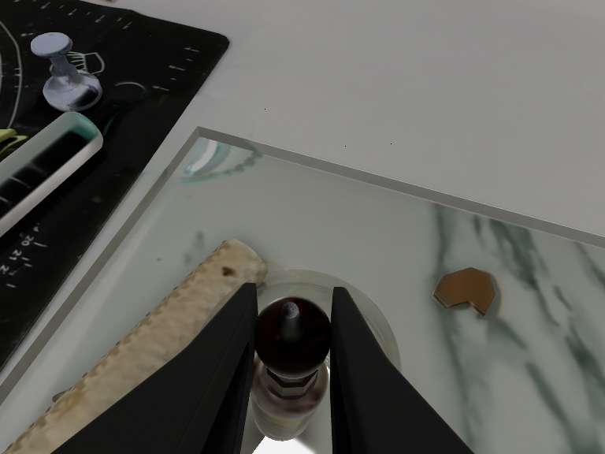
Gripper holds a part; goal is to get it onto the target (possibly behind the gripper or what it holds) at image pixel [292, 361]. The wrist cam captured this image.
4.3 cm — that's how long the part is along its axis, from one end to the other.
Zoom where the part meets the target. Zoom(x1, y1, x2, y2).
zoom(170, 180, 430, 440)
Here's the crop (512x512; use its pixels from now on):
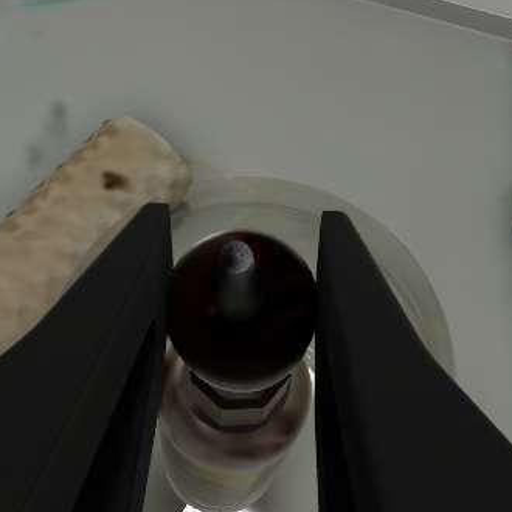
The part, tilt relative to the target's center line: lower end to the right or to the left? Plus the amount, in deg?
right, 2°
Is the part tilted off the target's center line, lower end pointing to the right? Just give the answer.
yes
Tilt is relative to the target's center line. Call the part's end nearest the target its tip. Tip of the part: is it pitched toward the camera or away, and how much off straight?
Away, 11°
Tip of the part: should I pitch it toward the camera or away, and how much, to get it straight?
Toward, 11°
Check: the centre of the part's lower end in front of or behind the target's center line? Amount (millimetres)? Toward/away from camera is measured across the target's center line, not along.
behind, 4.0 mm
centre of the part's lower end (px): (242, 319)
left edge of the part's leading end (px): (174, 308)
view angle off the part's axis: 8°
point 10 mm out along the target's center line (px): (243, 336)
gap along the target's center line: 5.0 mm
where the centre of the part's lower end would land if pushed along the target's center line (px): (241, 330)
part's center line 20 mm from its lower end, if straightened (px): (250, 267)
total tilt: 11°
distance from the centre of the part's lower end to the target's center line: 4.0 mm
